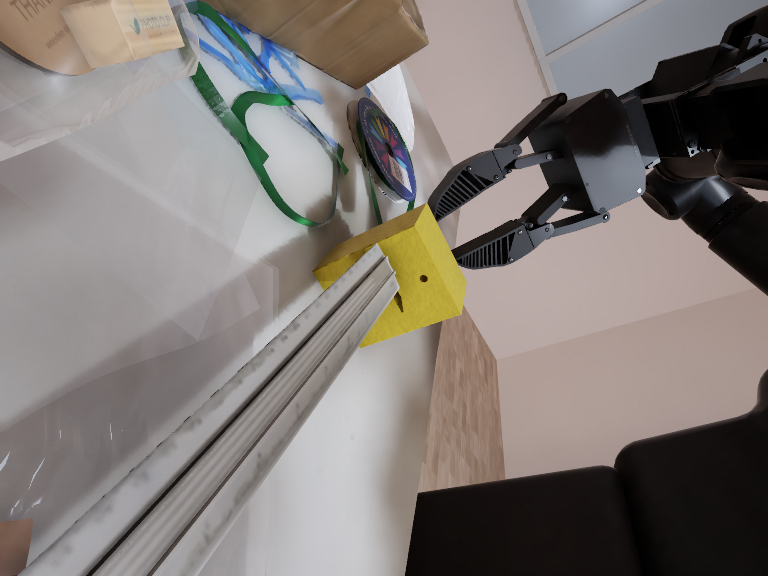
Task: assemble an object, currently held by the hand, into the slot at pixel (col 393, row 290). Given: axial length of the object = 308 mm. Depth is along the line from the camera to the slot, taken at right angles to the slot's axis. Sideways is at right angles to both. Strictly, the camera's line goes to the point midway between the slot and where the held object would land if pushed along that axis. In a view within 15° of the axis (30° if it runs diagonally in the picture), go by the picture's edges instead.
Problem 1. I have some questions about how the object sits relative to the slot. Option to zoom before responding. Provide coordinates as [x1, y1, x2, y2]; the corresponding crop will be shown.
[210, 150, 440, 380]
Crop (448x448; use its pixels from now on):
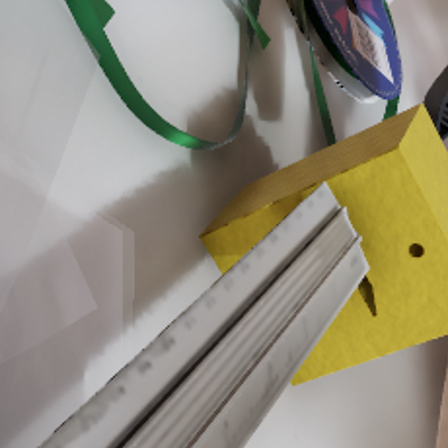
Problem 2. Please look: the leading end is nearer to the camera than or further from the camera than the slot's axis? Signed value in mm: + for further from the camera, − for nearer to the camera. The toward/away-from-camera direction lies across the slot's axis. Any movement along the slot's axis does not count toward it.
-18
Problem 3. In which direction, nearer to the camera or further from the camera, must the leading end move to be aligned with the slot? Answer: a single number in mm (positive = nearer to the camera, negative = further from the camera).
-18
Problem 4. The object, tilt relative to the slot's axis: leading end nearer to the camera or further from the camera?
Further
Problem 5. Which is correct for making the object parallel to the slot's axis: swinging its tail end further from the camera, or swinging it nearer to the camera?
Further
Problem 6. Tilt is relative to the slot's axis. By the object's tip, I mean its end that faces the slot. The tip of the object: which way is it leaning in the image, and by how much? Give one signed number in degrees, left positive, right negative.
-5°
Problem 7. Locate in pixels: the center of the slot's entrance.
x=357, y=273
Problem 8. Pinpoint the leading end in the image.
x=349, y=224
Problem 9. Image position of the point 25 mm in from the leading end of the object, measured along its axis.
x=324, y=254
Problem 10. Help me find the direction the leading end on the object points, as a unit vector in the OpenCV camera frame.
[0.30, -0.39, 0.87]
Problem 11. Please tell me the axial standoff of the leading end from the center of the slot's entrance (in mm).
6
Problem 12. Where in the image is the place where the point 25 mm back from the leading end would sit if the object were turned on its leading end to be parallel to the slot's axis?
x=329, y=259
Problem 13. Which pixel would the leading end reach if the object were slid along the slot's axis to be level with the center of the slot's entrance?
x=353, y=217
